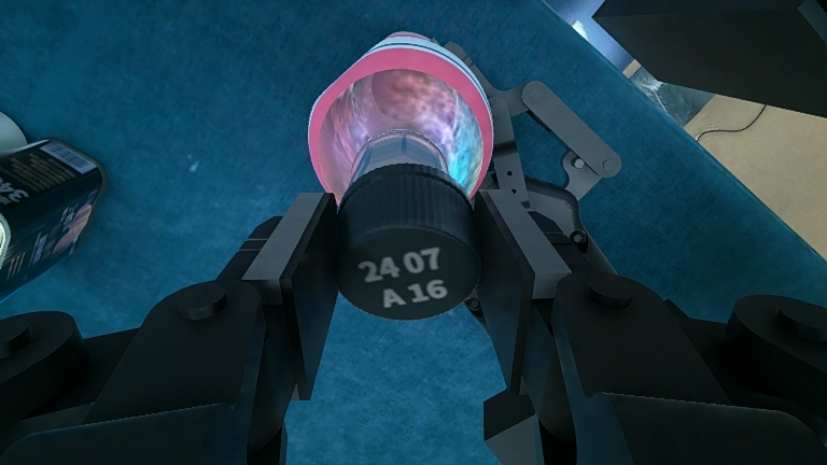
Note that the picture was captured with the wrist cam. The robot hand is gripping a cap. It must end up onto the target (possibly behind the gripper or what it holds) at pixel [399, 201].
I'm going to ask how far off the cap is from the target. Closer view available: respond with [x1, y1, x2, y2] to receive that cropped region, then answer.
[310, 130, 520, 340]
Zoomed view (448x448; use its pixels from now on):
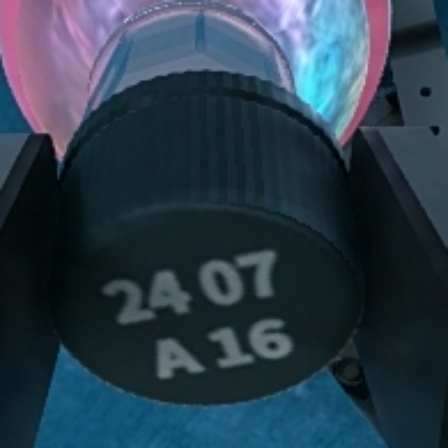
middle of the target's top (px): (190, 152)
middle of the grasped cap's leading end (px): (204, 189)
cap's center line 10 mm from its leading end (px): (205, 254)
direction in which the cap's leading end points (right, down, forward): [-0.03, -0.68, 0.73]
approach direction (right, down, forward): [-0.02, -0.44, 0.90]
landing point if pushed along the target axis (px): (204, 168)

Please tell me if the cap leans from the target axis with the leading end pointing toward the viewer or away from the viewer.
toward

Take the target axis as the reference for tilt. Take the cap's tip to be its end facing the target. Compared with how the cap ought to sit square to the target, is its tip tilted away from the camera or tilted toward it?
Toward it

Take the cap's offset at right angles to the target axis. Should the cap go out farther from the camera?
No

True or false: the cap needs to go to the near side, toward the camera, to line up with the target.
True

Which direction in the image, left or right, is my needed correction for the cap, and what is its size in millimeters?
Left, 1.6 mm

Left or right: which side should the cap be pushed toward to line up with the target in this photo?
left
